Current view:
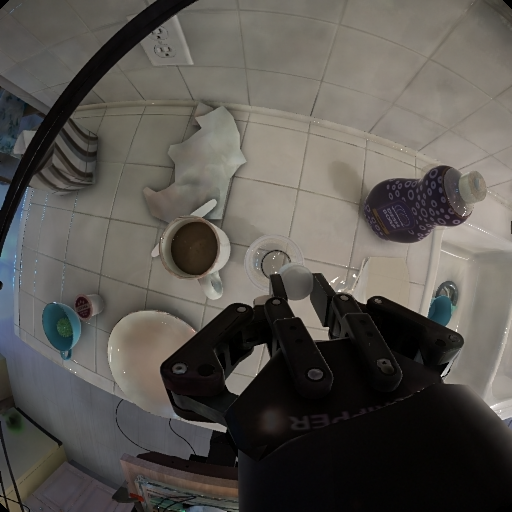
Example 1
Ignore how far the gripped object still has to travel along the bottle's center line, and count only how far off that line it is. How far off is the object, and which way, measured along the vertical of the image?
9.3 mm toward the bottom

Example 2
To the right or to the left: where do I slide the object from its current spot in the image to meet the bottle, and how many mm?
To the left, 10.9 mm
